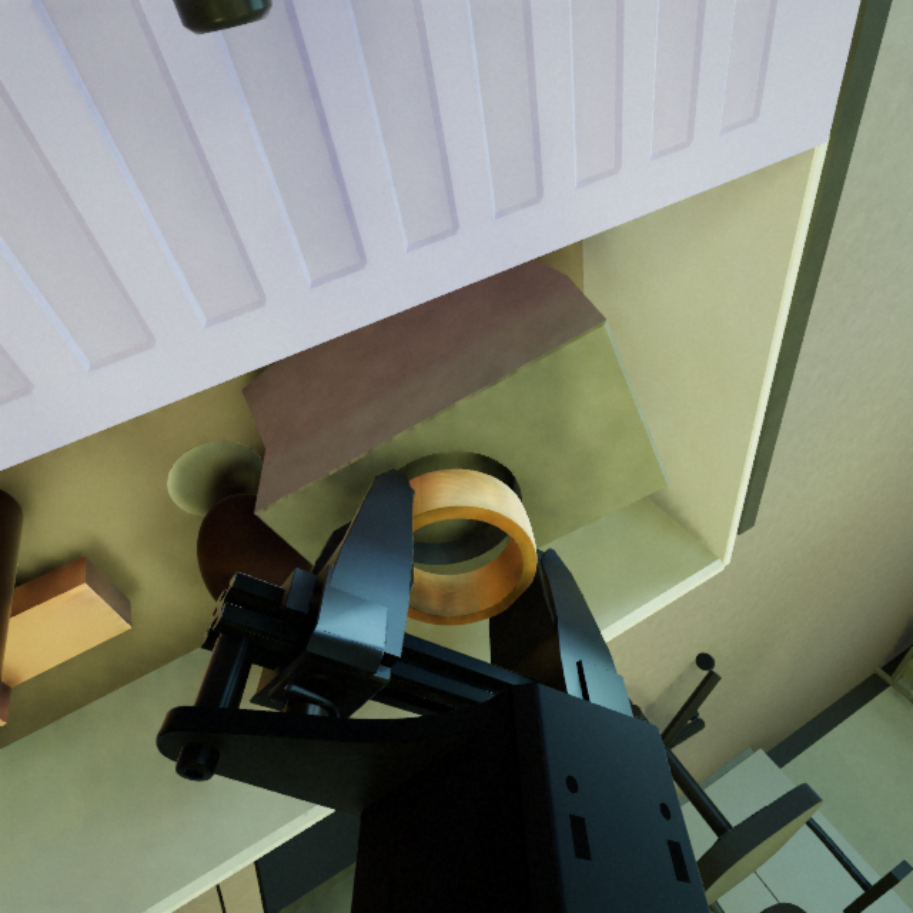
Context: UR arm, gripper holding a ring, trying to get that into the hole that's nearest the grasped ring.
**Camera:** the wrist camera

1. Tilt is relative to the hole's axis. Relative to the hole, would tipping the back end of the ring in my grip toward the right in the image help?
Yes
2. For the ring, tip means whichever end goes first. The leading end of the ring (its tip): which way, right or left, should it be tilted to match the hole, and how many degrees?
Left, 4°
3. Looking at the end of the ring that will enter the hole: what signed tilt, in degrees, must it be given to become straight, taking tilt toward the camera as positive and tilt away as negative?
4°
